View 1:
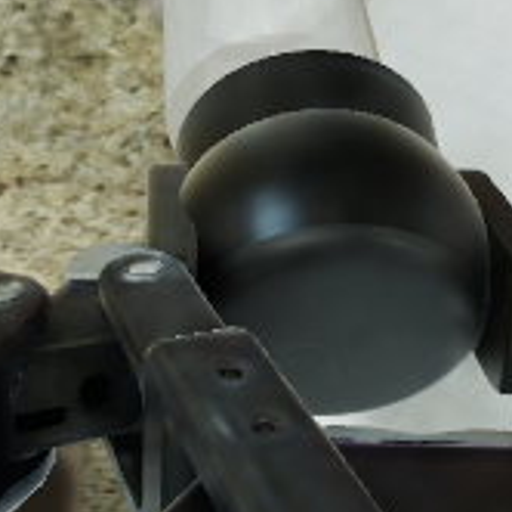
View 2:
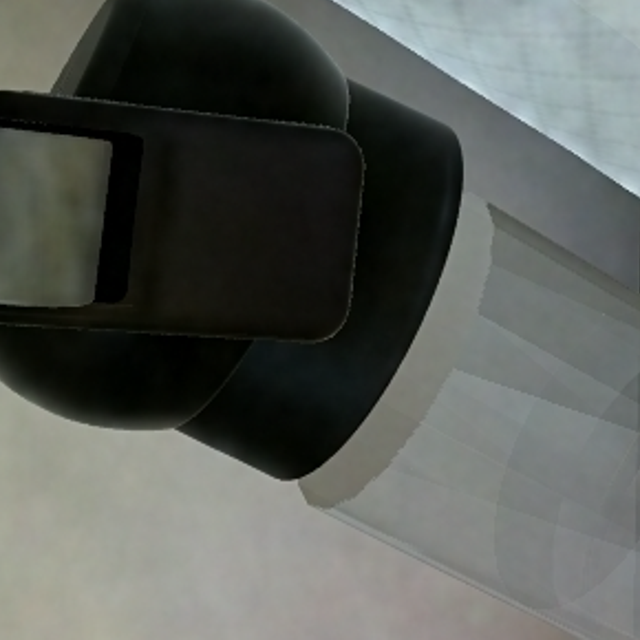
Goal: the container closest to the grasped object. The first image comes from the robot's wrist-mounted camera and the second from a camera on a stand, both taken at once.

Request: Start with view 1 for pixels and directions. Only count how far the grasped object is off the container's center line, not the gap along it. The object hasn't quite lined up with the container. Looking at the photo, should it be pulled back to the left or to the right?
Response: It should be pulled back to the left.

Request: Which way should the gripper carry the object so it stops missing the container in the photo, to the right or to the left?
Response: It should carry it to the left.
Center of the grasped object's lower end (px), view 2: (358, 295)
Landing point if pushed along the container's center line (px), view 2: (391, 313)
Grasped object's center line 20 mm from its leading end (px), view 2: (215, 227)
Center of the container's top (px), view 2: (390, 344)

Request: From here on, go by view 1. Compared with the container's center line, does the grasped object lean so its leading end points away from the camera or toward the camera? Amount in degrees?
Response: Away, 4°

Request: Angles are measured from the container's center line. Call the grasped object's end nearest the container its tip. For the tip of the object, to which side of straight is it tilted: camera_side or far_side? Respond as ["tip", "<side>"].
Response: ["tip", "far_side"]
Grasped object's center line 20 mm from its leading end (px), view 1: (315, 230)
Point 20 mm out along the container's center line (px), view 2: (248, 267)

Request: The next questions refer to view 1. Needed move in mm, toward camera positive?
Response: 4 mm
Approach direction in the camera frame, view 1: [0.02, -0.70, 0.71]
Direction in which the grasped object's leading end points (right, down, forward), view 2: [0.84, 0.45, 0.31]
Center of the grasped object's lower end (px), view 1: (302, 151)
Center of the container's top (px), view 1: (276, 119)
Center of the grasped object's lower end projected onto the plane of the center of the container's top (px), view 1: (299, 132)

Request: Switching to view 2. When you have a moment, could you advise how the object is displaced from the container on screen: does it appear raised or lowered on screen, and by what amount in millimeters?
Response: Raised, 3 mm

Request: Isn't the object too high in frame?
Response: Yes
